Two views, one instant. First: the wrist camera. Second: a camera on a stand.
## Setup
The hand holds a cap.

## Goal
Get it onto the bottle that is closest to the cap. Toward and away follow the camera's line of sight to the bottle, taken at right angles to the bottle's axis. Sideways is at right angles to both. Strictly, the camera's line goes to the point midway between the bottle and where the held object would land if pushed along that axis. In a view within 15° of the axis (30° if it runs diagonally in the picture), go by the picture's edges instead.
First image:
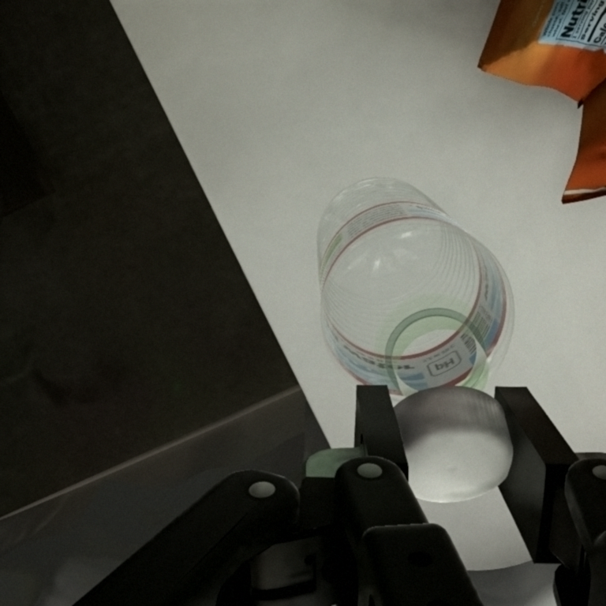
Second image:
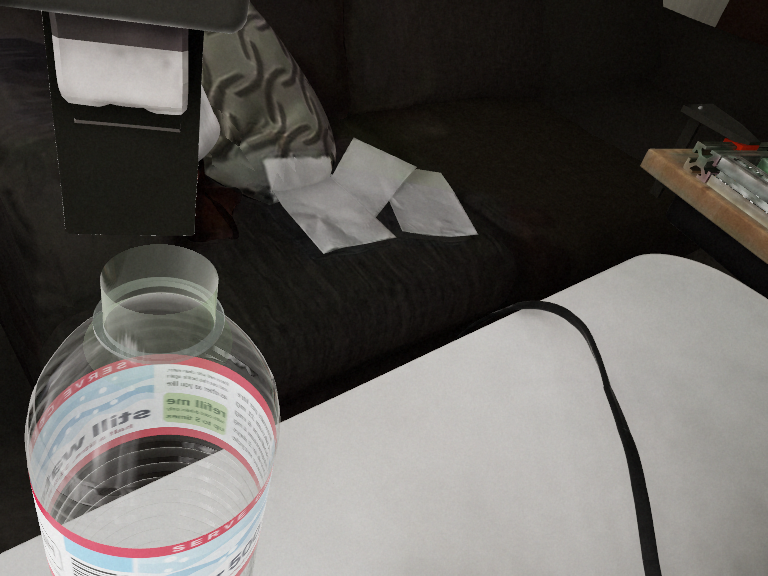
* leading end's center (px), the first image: [443, 427]
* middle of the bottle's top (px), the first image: [435, 357]
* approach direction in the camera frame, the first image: [0.02, -0.29, 0.96]
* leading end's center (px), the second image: [151, 147]
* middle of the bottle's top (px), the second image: [160, 315]
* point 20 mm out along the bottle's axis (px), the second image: [160, 243]
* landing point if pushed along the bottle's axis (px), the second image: [153, 301]
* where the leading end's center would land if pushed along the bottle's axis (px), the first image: [419, 362]
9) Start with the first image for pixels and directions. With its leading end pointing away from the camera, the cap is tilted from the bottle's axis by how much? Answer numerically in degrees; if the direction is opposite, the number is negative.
-22
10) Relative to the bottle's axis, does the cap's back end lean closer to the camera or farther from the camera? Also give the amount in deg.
farther, 22°
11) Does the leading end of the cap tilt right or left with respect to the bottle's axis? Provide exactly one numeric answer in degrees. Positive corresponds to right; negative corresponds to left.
+9
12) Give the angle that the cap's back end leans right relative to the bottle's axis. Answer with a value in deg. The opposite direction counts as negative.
-9
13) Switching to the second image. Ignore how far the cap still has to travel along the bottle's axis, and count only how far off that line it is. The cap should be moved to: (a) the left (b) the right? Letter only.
b
